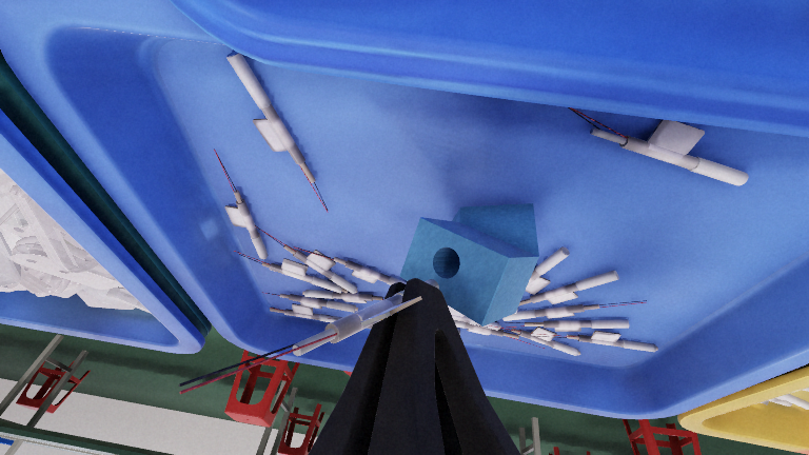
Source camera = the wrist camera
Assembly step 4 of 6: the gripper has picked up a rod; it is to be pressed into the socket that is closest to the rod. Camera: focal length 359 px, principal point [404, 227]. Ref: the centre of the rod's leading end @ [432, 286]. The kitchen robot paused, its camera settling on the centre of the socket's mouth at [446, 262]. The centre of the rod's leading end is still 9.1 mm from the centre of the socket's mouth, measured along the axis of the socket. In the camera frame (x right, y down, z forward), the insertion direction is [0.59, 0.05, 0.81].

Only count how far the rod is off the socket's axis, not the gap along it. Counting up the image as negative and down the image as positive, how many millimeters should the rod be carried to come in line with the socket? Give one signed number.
-8 mm

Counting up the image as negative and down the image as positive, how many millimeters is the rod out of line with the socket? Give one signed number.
+8 mm

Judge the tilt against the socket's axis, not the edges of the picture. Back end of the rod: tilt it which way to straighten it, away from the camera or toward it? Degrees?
Away from the camera, 2.8°

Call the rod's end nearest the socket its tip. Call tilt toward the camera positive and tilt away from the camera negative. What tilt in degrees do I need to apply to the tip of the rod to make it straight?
+2.8°

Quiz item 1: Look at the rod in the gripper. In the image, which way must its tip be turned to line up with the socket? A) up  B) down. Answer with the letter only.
B

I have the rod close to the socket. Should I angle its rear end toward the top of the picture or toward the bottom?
Top

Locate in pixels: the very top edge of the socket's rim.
[444, 247]

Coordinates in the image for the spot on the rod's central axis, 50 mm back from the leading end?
[325, 335]

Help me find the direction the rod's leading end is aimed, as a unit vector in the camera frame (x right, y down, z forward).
[0.53, -0.07, 0.85]

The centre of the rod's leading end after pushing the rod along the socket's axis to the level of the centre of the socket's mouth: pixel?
[446, 284]

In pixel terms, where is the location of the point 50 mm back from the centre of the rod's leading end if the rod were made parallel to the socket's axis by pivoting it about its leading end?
[313, 304]
